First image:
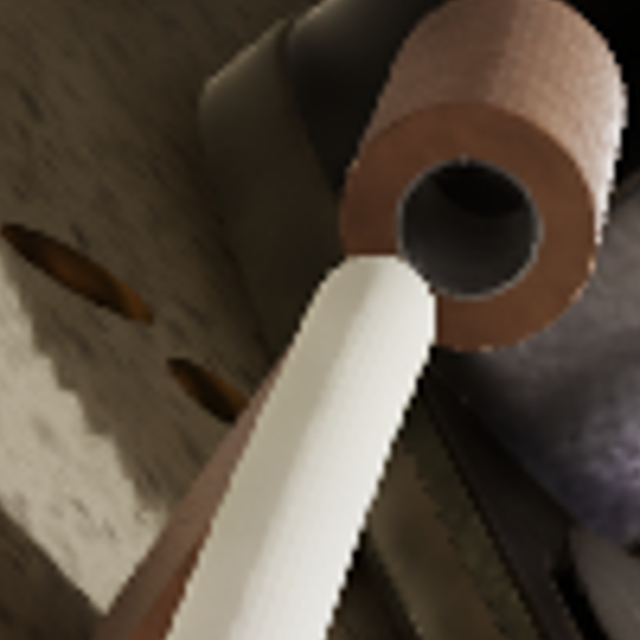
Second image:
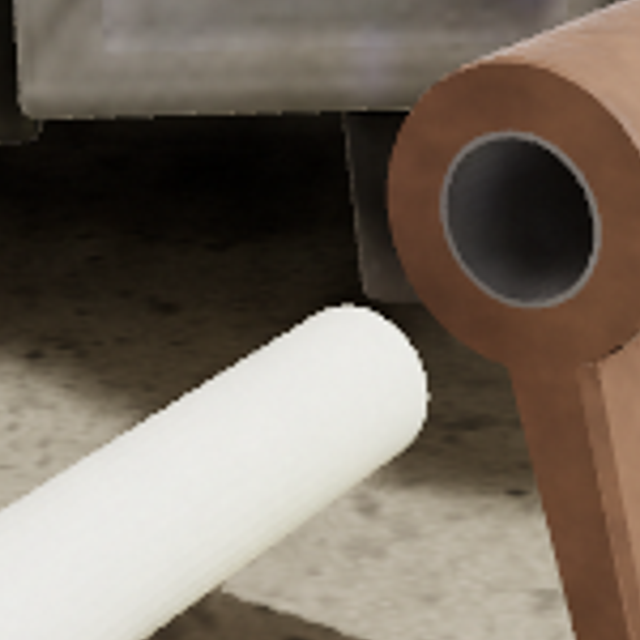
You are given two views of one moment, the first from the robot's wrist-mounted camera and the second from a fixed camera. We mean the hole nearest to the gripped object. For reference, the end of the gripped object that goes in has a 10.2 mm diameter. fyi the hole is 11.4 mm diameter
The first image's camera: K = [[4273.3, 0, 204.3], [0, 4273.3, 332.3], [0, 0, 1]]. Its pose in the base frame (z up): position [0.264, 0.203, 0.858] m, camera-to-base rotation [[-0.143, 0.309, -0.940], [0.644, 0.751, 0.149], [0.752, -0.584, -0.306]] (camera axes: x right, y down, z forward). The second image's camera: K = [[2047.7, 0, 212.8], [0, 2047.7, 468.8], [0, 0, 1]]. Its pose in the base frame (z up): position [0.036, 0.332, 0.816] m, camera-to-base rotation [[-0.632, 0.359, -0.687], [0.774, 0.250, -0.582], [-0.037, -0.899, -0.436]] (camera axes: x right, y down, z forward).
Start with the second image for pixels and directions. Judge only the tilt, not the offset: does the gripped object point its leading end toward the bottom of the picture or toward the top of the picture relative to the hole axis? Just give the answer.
up
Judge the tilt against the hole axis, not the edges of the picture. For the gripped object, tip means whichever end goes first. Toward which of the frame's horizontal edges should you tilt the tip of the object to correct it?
Toward the bottom edge
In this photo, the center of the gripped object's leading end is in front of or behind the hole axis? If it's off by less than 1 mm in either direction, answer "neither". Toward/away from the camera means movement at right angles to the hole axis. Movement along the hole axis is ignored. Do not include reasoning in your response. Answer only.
behind
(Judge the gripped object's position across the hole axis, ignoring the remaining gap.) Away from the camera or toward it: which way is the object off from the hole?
away
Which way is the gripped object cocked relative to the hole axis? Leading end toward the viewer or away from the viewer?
toward
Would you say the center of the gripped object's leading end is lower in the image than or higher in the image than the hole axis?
lower
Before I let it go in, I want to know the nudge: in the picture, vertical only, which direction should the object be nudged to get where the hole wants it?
Up
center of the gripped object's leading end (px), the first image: (379, 307)
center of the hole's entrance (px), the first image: (467, 228)
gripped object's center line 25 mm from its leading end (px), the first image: (324, 418)
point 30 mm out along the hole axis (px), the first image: (434, 340)
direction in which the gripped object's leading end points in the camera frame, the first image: [0.20, -0.34, 0.92]
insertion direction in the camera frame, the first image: [0.14, -0.31, 0.94]
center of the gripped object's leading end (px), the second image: (376, 370)
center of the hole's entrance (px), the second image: (518, 220)
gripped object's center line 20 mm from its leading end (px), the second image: (173, 504)
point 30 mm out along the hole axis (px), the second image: (237, 366)
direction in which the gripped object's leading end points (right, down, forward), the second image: [0.64, -0.42, 0.65]
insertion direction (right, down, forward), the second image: [0.63, -0.36, 0.69]
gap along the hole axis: 13.9 mm
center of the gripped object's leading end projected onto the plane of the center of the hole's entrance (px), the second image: (493, 304)
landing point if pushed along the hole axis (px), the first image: (396, 257)
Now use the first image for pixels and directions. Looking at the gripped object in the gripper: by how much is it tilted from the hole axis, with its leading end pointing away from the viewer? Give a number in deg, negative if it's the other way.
-3
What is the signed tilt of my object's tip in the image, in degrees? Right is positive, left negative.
3°
